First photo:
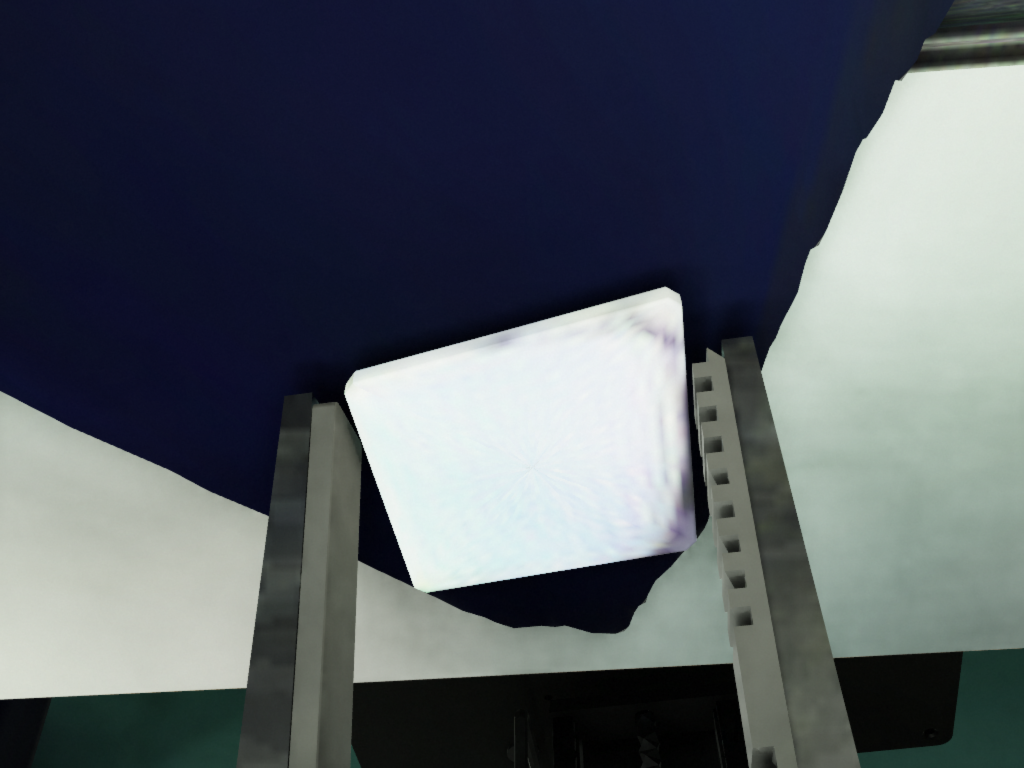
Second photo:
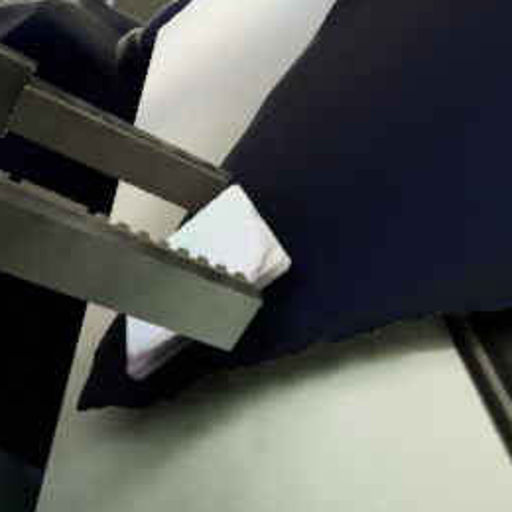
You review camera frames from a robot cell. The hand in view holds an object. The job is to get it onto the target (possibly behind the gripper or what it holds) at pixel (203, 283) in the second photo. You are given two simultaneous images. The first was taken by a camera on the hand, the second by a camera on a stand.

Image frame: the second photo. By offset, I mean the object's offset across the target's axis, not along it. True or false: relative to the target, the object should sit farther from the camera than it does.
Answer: True
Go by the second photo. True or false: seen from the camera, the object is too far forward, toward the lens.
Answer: True
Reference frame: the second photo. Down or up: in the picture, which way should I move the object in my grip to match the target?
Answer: down
